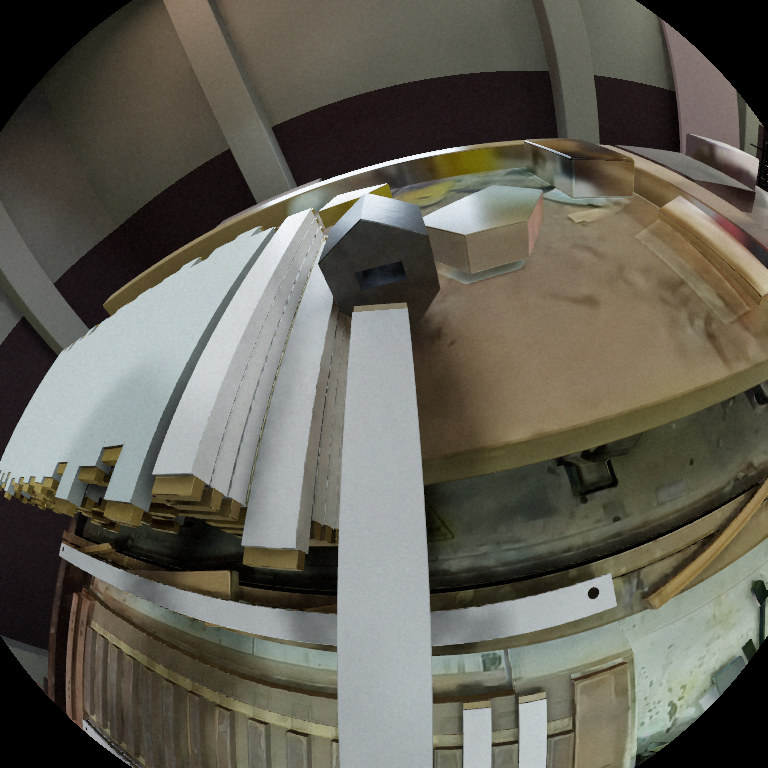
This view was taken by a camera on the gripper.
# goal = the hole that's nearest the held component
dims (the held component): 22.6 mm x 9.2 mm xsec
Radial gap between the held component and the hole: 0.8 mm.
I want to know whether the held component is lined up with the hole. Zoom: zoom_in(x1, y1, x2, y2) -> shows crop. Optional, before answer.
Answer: zoom_in(250, 230, 520, 500)
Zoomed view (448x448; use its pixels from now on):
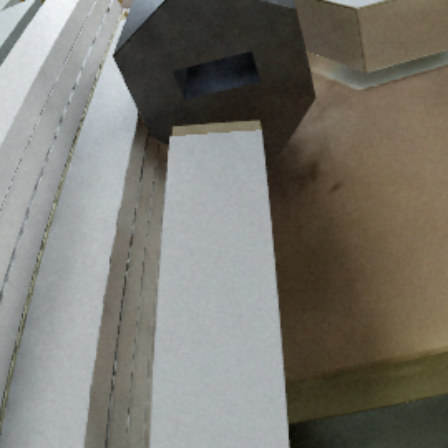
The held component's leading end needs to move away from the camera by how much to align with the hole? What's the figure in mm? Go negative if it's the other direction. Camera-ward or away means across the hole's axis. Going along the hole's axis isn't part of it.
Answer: 0
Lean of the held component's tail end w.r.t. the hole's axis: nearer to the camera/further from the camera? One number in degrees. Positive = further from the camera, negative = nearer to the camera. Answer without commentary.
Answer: 4
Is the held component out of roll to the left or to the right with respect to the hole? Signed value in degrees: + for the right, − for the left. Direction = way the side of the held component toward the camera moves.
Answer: 11
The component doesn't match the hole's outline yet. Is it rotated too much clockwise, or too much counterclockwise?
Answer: It's rotated too much clockwise.
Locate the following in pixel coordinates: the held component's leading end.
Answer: (216, 129)
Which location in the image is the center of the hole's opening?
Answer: (217, 76)
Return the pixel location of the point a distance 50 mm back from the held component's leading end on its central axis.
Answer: (218, 294)
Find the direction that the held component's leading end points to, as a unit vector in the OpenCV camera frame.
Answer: [-0.01, -0.80, 0.60]
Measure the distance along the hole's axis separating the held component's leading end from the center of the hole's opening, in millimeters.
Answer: 28 mm
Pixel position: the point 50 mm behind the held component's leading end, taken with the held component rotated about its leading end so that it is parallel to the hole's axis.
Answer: (216, 284)
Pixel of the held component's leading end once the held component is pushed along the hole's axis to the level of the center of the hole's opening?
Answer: (217, 76)
